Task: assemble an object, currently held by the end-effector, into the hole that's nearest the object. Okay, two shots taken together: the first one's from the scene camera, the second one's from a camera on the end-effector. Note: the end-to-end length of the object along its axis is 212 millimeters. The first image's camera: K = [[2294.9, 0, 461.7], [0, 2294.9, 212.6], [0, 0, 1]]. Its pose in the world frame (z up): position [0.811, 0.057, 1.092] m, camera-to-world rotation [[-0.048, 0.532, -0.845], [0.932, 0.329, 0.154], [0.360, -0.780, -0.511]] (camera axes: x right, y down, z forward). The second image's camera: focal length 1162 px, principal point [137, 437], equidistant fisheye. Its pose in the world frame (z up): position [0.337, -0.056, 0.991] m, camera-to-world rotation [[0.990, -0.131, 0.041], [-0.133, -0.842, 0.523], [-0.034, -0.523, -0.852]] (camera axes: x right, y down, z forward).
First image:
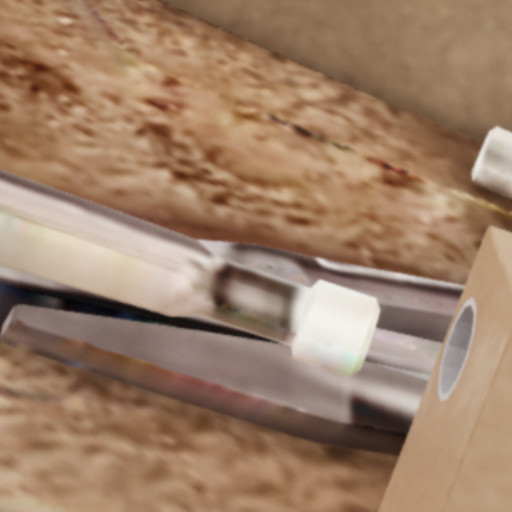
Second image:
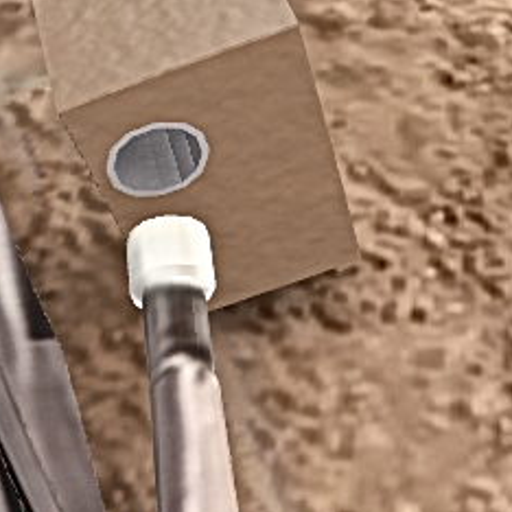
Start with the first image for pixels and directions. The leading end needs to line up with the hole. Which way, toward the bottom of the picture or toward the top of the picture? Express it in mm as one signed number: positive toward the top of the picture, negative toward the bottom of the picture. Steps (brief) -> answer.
Leading end at [369, 340], hole at [456, 349]
Gap along the axis ≈ 20.0 mm
Pushed straight in, it lands at [447, 363]
Its miss has a component of 16.5 px toward the bottom of the picture
Scale that way ≈ 4.15 px/mm
Offset = 16.5 / 4.15 = 4.0 mm
Answer: 4.0
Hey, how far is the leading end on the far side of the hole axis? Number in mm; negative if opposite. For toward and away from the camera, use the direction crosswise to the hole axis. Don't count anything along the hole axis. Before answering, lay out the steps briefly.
The first image: leading end at [369, 340], hole at [456, 349]
The second image: leading end at [167, 236], hole at [157, 160]
Let g be the gap along the axis, d the offset away from the first image's camera, and s the offset downward in the first image
s ≈ 4.0 mm
In the first image it looks 20.7 mm out along the axis: 0.98 g + 0.22 d = 20.7
In the second image it looks -3.0 mm across the axis (right is positive): -0.91 d + 0.42 s = -3.0
Solving: g = 20.0 mm, d = 5.1 mm
Answer: 5.1
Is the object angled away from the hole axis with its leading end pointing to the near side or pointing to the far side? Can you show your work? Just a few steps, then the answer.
If it were straight, the object would be seen about 80° from end-on
It's seen about 87° from end-on
Its back end leans 87 - 80 = 7° to the far side, so its leading end points to the near side
Answer: Near side
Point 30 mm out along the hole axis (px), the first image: [339, 313]
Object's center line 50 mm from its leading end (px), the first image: [171, 274]
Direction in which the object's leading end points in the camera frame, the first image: [0.95, 0.32, 0.07]
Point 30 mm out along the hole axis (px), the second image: [183, 248]
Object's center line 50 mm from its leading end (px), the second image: [185, 414]
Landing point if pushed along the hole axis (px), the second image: [150, 178]
